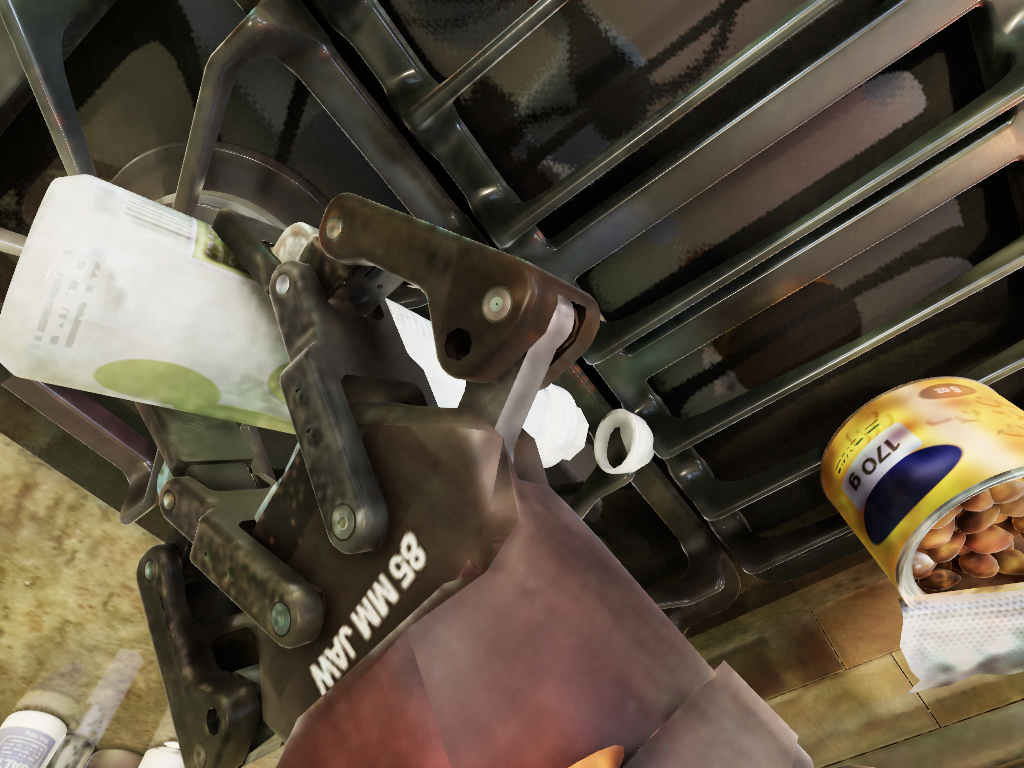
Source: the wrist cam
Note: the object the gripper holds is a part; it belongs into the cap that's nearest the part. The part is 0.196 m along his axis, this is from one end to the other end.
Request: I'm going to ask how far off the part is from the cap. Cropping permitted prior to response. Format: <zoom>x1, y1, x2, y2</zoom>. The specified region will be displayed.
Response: <zoom>370, 280, 720, 630</zoom>
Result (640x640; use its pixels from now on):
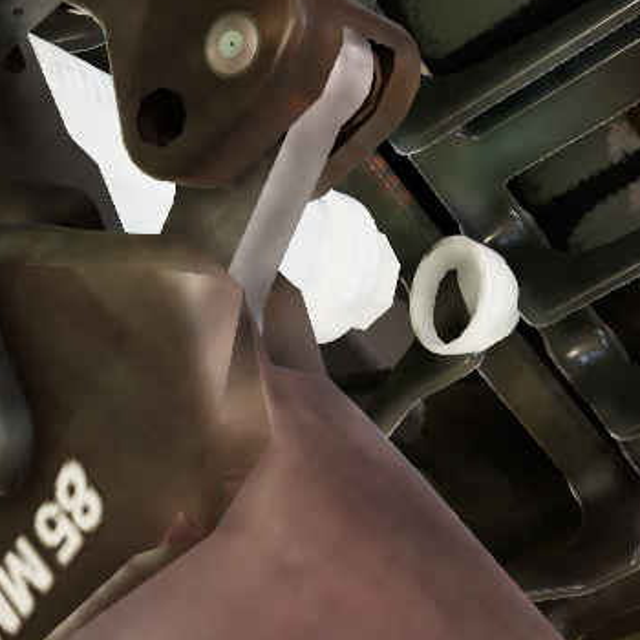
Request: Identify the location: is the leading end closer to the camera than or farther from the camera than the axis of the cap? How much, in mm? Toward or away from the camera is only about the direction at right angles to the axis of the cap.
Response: 0.2 mm farther
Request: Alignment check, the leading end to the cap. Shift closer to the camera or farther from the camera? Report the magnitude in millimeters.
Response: 0.2 mm closer
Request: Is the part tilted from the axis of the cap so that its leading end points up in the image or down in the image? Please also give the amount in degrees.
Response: 3 degrees down
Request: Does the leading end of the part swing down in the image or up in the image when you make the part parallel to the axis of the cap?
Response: Up
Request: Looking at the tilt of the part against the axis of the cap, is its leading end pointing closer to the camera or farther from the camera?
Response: Farther
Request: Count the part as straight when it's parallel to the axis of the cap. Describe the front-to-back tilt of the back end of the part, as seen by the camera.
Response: Leaning toward the camera
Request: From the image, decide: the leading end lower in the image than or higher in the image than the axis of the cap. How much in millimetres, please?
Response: 1.5 mm lower
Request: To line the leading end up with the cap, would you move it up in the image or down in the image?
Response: Up
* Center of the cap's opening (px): [445, 293]
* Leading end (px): [360, 279]
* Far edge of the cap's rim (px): [414, 286]
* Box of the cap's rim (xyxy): [412, 242, 480, 345]
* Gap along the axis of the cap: 27.2 mm
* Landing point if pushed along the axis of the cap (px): [443, 298]
